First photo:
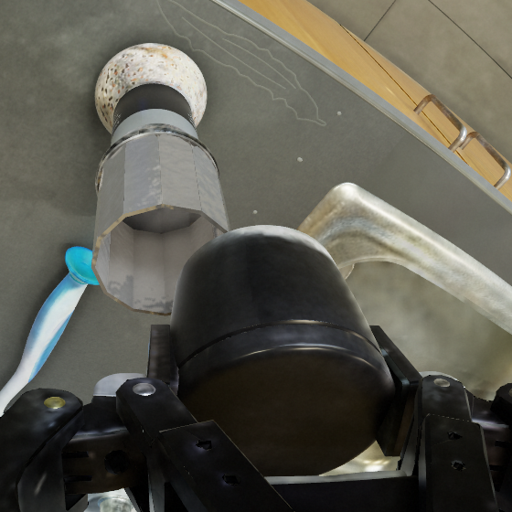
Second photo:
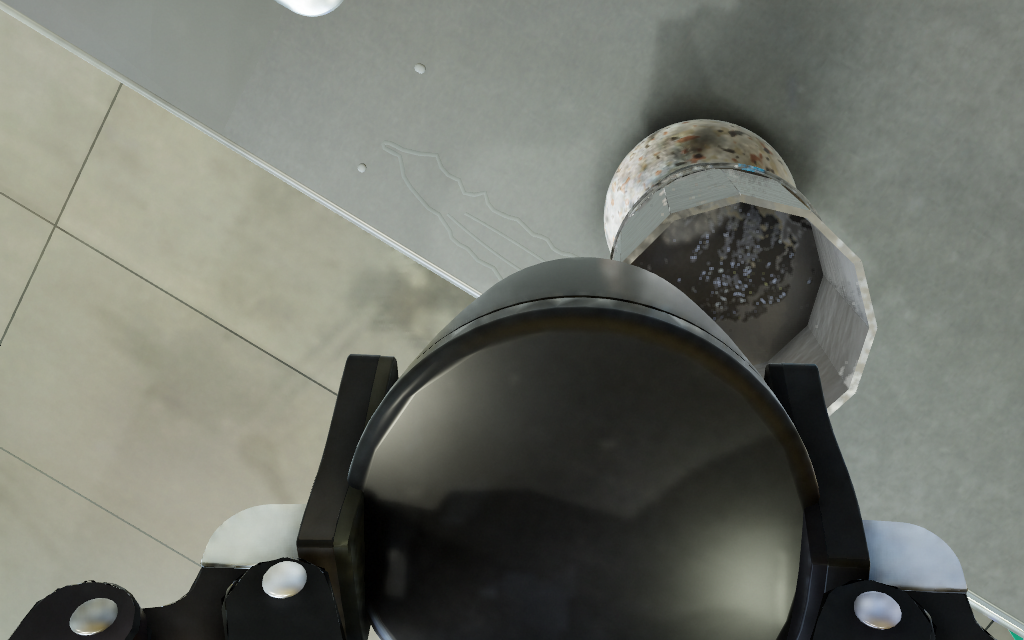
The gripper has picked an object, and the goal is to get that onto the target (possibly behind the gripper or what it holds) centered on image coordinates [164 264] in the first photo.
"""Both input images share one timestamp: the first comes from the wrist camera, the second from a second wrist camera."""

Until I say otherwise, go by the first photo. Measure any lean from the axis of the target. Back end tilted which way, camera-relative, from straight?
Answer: Toward the camera.
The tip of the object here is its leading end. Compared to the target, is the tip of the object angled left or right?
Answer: Right.
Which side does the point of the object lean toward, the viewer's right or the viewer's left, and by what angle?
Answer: The viewer's right, 2.5°
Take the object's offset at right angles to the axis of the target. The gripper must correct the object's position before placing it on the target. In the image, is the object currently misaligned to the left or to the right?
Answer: To the right
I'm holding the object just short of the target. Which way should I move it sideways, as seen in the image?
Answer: Left.
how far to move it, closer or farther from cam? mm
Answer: farther, 2.8 mm
